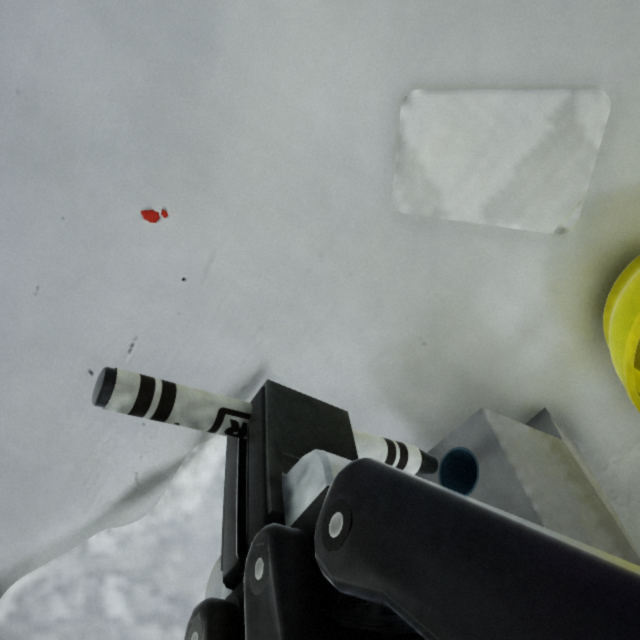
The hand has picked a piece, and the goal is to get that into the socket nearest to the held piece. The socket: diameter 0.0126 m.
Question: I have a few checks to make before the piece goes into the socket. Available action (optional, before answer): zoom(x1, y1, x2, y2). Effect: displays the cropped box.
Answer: zoom(350, 400, 510, 560)
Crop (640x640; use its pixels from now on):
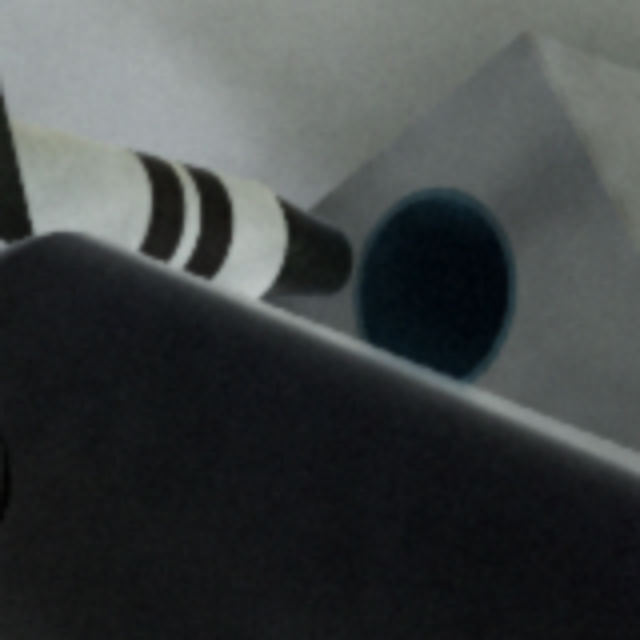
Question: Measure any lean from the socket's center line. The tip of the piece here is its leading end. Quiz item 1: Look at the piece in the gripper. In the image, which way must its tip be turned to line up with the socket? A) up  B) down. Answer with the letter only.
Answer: B
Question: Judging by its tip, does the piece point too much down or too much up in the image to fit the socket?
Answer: up
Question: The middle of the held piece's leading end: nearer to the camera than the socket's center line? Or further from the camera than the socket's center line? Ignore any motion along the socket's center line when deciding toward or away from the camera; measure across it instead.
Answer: Further
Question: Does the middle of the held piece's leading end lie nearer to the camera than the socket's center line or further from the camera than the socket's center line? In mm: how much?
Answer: Further, 3.4 mm
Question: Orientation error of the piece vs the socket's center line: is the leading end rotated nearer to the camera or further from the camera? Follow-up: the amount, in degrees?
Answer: 0°
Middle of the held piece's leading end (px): [333, 263]
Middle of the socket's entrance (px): [432, 290]
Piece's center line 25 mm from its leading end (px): [53, 196]
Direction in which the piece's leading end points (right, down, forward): [0.80, 0.31, 0.51]
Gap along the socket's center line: 6.1 mm
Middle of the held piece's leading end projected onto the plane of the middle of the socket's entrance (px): [394, 281]
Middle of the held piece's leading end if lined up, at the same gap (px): [371, 272]
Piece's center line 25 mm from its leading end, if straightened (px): [56, 182]
